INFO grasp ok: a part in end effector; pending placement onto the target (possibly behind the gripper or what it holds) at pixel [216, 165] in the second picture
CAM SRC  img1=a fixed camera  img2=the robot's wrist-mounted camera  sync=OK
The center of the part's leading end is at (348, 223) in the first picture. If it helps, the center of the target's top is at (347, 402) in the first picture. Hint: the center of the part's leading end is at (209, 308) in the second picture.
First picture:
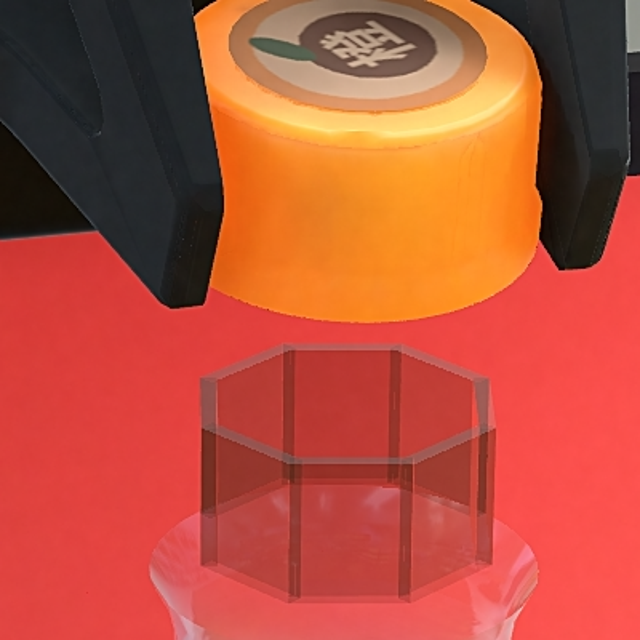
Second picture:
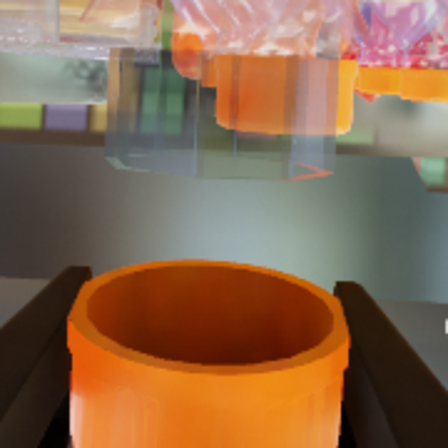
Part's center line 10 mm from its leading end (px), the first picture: (354, 117)
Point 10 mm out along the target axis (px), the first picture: (348, 292)
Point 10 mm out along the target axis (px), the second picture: (212, 253)
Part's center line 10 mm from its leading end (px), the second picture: (205, 393)
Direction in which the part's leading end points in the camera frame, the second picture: [0.05, -0.99, -0.11]
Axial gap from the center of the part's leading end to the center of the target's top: 16.0 mm
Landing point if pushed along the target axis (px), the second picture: (216, 165)
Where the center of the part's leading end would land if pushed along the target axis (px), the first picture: (345, 399)
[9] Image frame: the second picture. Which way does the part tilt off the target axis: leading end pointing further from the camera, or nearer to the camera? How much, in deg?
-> 8° nearer
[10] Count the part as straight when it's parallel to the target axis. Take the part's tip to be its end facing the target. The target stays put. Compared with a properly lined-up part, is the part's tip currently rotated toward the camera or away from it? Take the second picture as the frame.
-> The tip is rotated 8° toward the camera.
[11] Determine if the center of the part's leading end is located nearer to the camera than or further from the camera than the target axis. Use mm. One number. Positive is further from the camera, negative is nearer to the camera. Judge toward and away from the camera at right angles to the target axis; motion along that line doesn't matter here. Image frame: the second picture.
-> -0.6
